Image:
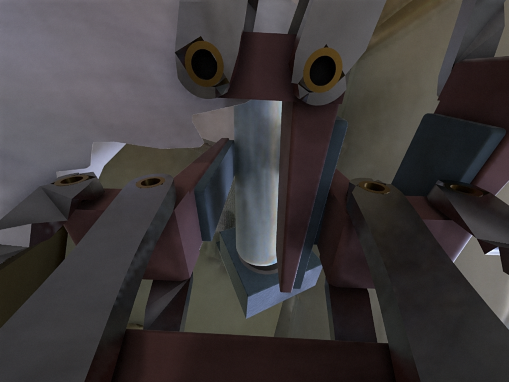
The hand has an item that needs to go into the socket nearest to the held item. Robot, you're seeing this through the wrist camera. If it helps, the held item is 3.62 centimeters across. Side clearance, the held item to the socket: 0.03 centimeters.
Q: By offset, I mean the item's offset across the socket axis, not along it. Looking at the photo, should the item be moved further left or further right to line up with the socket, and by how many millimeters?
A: Further right, 2 mm
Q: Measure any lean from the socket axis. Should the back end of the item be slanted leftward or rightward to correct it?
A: It should be slanted rightward.
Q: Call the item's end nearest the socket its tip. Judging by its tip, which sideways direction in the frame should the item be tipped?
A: Left
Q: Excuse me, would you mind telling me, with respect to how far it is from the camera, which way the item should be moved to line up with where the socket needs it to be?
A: Farther from the camera
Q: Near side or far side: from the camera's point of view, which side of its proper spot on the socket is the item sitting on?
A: Near side
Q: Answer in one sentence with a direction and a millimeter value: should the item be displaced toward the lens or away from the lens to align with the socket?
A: It should be displaced 10 mm away from the lens.
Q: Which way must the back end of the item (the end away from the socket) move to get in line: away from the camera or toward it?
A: Toward it
